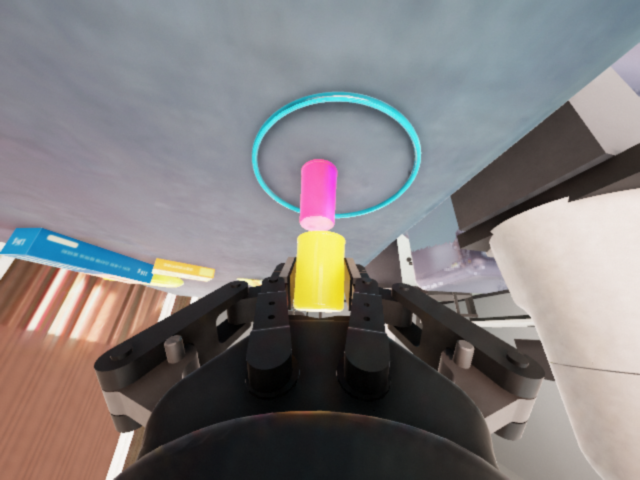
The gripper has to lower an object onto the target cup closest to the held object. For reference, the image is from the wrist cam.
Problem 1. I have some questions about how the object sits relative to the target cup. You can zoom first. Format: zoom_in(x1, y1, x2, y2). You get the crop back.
zoom_in(270, 190, 410, 330)
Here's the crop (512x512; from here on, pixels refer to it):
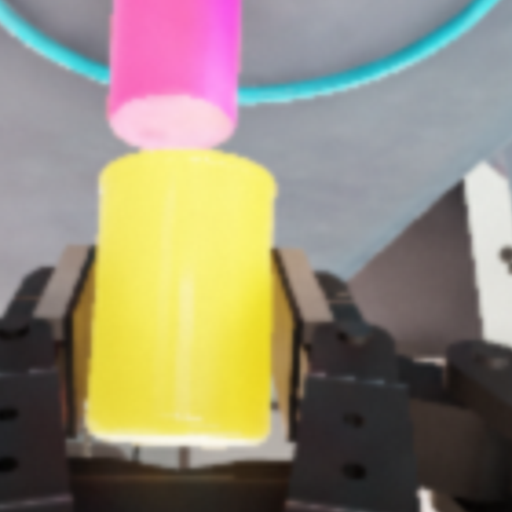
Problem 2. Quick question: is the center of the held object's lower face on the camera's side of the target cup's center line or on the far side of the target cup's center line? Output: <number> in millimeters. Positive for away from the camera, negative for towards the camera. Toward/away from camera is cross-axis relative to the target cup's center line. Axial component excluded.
-1.3
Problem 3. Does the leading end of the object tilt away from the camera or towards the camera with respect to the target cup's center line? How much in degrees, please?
Towards, 1°
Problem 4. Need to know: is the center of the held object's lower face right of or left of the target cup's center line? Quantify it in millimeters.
Right, 3.8 mm
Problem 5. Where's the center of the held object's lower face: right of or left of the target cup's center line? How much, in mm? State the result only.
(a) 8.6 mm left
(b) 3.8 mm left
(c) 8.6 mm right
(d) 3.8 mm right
d
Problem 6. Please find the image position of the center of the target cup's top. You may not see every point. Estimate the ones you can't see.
(171, 128)
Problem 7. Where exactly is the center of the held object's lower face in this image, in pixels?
(186, 185)
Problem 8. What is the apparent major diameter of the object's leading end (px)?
175 px
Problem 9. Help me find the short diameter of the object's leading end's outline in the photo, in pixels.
68 px
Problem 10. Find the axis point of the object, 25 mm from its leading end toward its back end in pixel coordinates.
(182, 301)
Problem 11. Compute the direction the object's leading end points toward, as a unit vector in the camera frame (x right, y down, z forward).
[0.04, -0.92, 0.39]
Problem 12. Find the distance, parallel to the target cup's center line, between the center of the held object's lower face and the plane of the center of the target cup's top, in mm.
14.2 mm
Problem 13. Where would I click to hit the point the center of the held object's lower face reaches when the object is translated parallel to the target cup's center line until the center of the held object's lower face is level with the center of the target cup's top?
(189, 126)
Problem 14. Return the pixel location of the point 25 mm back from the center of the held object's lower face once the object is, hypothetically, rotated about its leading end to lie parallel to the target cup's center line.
(182, 300)
